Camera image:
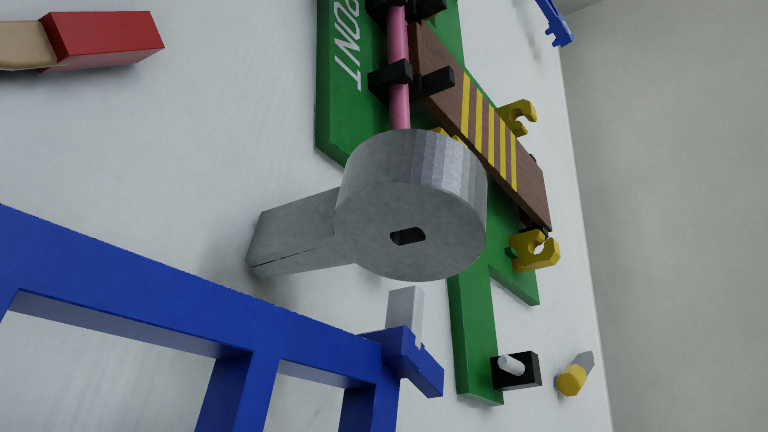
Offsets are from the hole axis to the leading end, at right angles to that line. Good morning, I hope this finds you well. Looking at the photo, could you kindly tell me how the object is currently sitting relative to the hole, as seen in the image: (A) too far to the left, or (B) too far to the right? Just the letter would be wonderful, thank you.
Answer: B
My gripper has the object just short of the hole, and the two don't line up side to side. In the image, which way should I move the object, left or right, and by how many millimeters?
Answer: Left, 2 mm
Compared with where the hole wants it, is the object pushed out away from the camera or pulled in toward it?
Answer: Pushed out
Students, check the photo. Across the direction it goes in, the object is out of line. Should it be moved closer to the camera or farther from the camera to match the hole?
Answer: Closer
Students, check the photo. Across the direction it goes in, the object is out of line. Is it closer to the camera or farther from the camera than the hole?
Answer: Farther
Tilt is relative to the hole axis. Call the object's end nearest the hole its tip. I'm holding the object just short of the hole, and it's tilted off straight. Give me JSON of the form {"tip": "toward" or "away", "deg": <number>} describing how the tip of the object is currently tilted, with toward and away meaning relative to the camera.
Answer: {"tip": "toward", "deg": 2}
